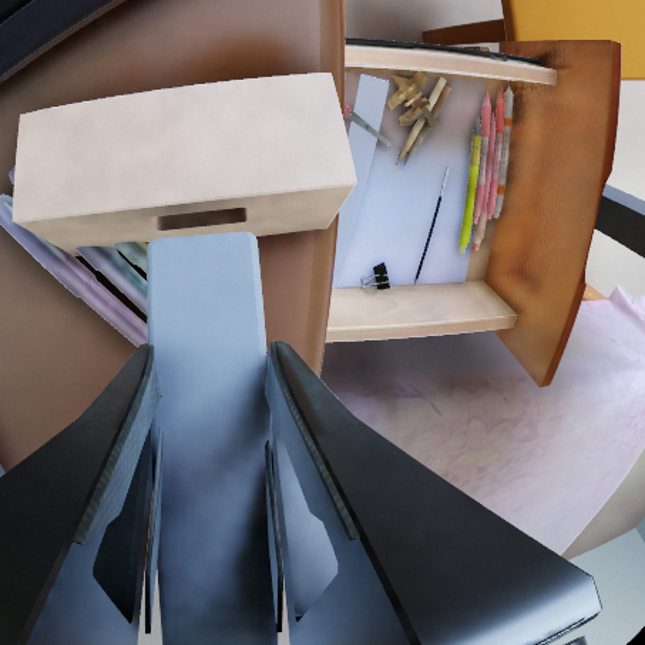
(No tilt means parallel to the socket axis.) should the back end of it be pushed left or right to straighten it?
right
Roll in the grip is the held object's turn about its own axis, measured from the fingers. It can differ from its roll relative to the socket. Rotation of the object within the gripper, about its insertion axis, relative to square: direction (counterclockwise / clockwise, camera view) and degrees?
counterclockwise, 5°
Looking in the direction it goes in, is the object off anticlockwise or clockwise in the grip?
anticlockwise
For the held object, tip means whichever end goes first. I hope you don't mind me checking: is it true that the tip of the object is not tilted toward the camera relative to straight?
Yes
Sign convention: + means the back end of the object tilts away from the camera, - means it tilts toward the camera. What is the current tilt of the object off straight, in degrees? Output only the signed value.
-6
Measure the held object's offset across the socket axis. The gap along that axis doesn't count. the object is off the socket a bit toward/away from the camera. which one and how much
toward, 14.3 mm
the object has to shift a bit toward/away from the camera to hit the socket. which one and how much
away, 14.3 mm
